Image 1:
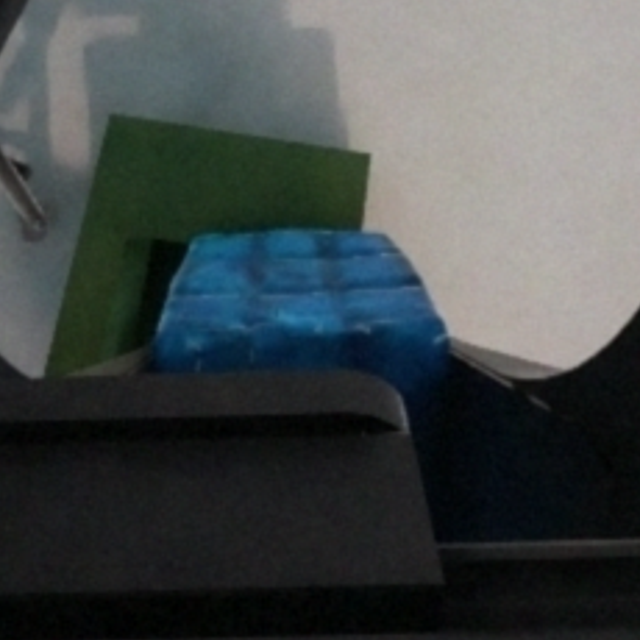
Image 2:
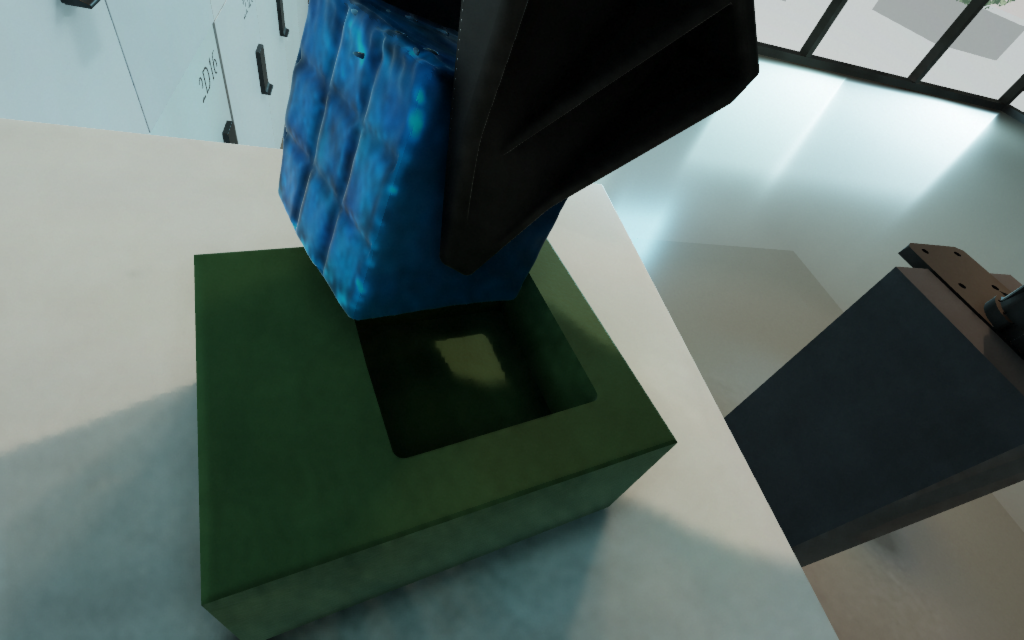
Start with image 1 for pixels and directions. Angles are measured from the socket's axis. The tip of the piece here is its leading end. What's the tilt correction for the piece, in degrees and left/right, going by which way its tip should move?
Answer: 5° right
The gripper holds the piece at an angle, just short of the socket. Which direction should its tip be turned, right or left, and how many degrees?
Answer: Right, 5 degrees
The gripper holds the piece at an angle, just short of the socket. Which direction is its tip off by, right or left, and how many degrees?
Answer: Left, 5 degrees
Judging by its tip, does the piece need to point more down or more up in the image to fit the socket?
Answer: down
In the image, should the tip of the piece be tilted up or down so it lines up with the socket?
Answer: down
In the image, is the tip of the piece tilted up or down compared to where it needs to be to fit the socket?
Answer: up
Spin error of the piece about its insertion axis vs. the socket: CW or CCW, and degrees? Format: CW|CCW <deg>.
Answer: CCW 10
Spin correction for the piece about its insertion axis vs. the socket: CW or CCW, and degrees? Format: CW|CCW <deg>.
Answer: CW 10
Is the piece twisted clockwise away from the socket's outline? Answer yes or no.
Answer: No
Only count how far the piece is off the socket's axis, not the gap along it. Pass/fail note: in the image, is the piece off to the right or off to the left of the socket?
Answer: Off to the right
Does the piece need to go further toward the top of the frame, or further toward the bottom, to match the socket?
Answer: Further toward the bottom
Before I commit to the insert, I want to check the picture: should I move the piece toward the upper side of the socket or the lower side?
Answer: Move it toward the lower side in the picture.
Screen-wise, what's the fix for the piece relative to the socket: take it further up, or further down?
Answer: Take it further down on the screen.
